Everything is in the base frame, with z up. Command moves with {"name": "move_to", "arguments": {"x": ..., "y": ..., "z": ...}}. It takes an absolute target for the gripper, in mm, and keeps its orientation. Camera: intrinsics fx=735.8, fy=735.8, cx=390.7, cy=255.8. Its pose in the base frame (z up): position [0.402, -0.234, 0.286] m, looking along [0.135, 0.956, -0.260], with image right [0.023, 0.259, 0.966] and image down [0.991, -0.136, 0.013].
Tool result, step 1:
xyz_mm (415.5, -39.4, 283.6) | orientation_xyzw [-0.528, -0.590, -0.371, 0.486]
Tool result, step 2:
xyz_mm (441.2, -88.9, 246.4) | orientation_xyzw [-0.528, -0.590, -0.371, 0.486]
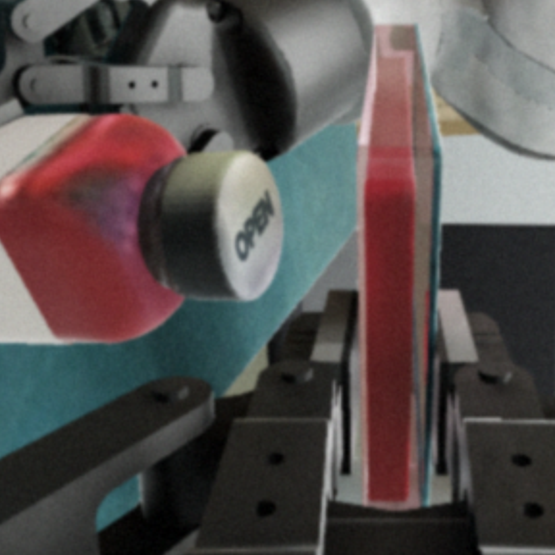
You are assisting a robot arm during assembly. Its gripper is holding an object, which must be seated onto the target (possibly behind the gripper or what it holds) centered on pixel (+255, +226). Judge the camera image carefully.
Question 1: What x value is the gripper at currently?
441.2 mm

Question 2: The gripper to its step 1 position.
{"name": "move_to", "arguments": {"x": 415.5, "y": -39.4, "z": 283.6}}

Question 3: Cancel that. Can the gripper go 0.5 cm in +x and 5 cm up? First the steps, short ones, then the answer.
Now at (441.2, -88.9, 246.4)
Move by (5.0, 0.0, 50.0)
x: 441.2 + 5.0 = 446.2
y: -88.9 + 0.0 = -88.9
z: 246.4 + 50.0 = 296.4
Answer: {"name": "move_to", "arguments": {"x": 446.2, "y": -88.9, "z": 296.4}}
